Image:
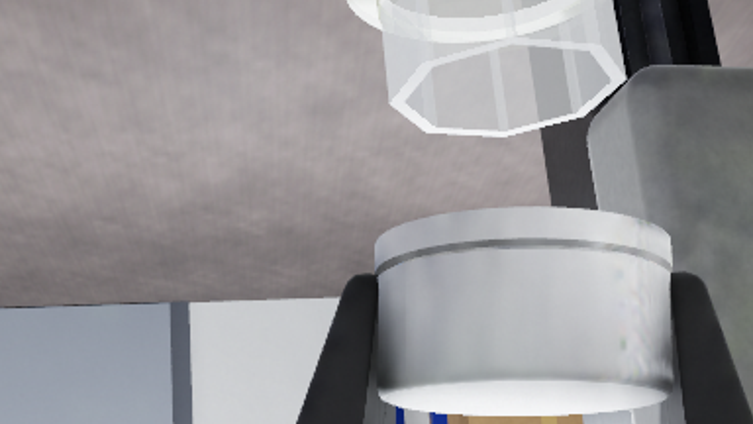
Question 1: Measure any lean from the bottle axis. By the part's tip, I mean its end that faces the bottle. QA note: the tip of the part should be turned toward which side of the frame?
Left

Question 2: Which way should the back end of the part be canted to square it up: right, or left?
It should be canted right.

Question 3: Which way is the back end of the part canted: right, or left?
It's canted left.

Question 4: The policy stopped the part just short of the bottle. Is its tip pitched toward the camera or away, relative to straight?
Its tip is pitched toward the camera.

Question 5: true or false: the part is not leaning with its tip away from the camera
true

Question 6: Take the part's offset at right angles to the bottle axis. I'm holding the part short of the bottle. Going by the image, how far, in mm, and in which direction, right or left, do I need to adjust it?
1 mm, right

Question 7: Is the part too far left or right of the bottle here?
left

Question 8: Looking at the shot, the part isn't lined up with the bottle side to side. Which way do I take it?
Right

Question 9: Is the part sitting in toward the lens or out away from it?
out

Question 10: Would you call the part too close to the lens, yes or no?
No
